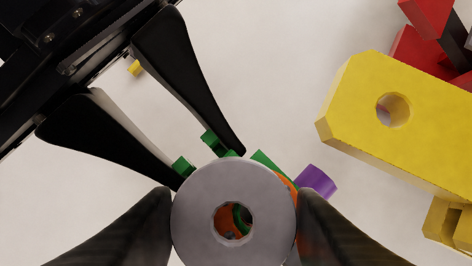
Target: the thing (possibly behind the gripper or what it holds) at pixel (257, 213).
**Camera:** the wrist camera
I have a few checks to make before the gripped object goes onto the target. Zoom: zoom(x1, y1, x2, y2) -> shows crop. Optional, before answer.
zoom(60, 6, 320, 266)
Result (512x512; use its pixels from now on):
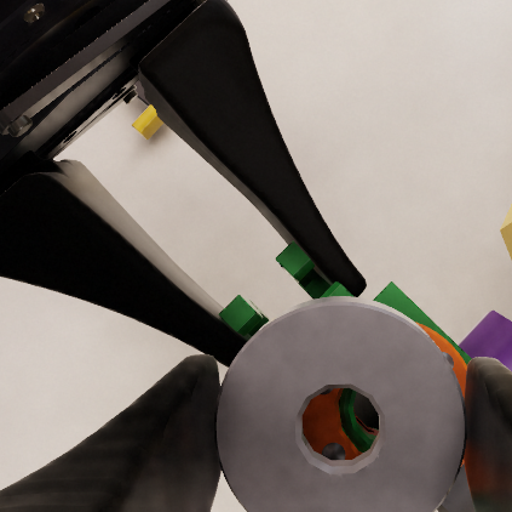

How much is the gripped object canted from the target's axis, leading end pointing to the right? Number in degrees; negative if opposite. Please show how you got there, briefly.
Leading end at (341,411)
10 mm back along its center line: (340,428)
If it were straight, that would be at (341,417)
The difference has a component of 0.6 px to the left
At about 5.4 px/mm, that's 0.6 / 5.4 = 0.1 mm
Its rear end leans asin(0.1 / 10) = 1° that way, so its leading end points to the right
So: 1

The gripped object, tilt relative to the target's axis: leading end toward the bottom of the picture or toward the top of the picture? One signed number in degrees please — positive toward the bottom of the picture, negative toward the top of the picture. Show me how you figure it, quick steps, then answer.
Leading end at (341,411)
10 mm back along its center line: (340,428)
If it were straight, that would be at (341,417)
The difference has a component of 11.0 px toward the bottom of the picture
At about 5.6 px/mm, that's 11.0 / 5.6 = 2.0 mm
Its rear end leans asin(2.0 / 10) = 12° that way, so its leading end points toward the top of the picture
So: -12

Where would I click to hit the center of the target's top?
(389,408)

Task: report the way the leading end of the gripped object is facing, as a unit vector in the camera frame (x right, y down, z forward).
[0.01, -0.03, 1.00]

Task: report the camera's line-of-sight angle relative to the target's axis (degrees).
7°

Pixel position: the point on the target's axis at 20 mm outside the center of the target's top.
(397,418)

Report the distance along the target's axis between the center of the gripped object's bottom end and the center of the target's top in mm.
Can't tell exactly when looking along the axis: about 4 to 18 mm. A look from the side would help.

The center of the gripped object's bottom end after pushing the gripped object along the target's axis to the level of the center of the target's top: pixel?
(341,407)
